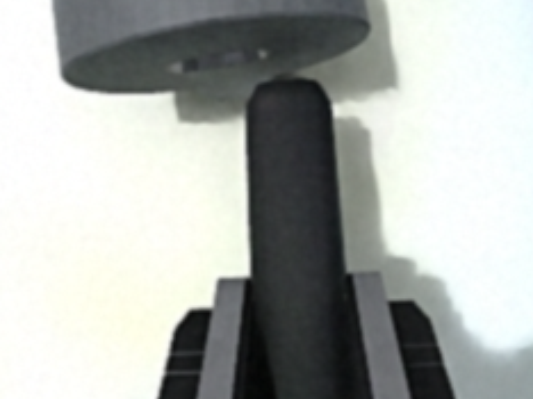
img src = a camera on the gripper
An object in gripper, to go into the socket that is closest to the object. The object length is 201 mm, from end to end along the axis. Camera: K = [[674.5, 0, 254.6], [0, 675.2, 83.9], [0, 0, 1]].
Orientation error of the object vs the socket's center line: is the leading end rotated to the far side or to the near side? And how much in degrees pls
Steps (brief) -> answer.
If it were straight, the object would be seen about 81° from end-on
It's seen about 66° from end-on
Its back end leans 81 - 66 = 15° to the near side, so its leading end points to the far side
Answer: far side, 15 degrees
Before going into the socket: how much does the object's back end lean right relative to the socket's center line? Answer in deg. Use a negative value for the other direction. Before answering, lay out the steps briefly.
Leading end at (286, 83)
50 mm back along its center line: (303, 351)
If it were straight, that would be at (330, 342)
The difference has a component of 30.9 px left
At about 5.56 px/mm, that's 30.9 / 5.56 = 5.6 mm
Its back end leans asin(5.6 / 50) = 6° that way, so its leading end points right
Answer: -6
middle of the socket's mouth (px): (218, 61)
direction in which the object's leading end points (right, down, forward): [-0.04, -0.91, 0.40]
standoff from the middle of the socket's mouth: 6.3 mm
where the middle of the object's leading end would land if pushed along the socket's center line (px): (281, 53)
